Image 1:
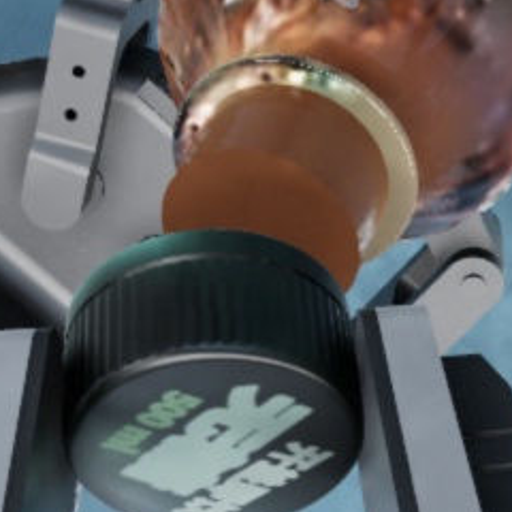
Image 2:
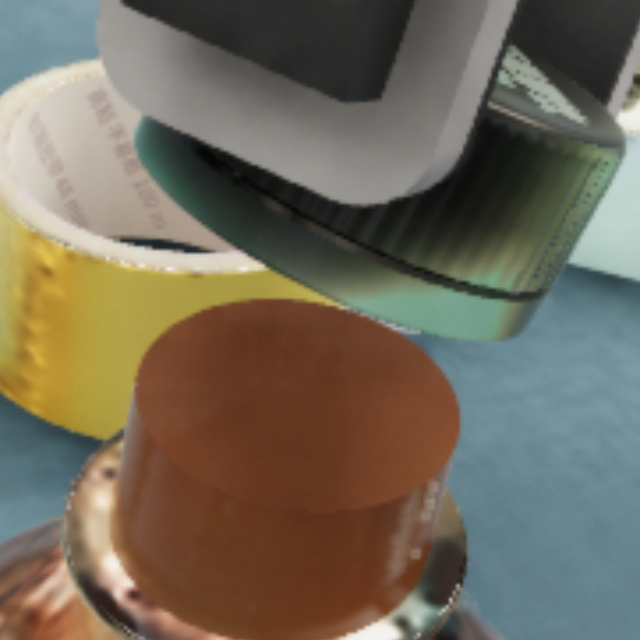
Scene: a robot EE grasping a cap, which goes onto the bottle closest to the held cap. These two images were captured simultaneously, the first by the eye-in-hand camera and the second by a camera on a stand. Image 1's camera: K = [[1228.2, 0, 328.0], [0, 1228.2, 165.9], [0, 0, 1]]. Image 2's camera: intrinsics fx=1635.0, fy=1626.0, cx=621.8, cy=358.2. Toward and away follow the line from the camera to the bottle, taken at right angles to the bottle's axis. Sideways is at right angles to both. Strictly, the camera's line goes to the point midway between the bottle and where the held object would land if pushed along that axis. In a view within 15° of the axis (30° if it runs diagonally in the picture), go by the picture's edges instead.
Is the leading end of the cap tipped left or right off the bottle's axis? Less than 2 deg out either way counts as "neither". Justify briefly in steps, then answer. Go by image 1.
Leading end at (209, 328)
10 mm back along its center line: (211, 402)
If it were straight, that would be at (174, 391)
The difference has a component of 37.5 px right
At about 9.74 px/mm, that's 37.5 / 9.74 = 3.9 mm
Its tail end leans asin(3.9 / 10) = 23° that way, so its leading end points left
Answer: left

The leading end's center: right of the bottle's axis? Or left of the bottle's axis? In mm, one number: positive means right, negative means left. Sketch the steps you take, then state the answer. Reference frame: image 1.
Leading end at (209, 328), bottle at (258, 238)
Gap along the axis ≈ 16.5 mm
Pushed straight on, it lands at (259, 240)
Its miss has a component of 2.1 px right
Scale that way ≈ 8.37 px/mm
Offset = 2.1 / 8.37 = 0.3 mm
Answer: 0.3

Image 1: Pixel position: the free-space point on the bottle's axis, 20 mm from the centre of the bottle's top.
(196, 347)

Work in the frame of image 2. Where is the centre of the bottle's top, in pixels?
(301, 397)

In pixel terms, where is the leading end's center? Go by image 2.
(338, 227)

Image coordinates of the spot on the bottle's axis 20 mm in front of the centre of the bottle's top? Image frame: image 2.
(341, 186)

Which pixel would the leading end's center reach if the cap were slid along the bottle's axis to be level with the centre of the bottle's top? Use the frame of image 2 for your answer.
(305, 397)

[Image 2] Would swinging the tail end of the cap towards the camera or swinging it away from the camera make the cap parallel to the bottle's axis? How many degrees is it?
17 deg towards

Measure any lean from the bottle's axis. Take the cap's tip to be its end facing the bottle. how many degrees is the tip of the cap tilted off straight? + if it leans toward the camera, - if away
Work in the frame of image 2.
+17°
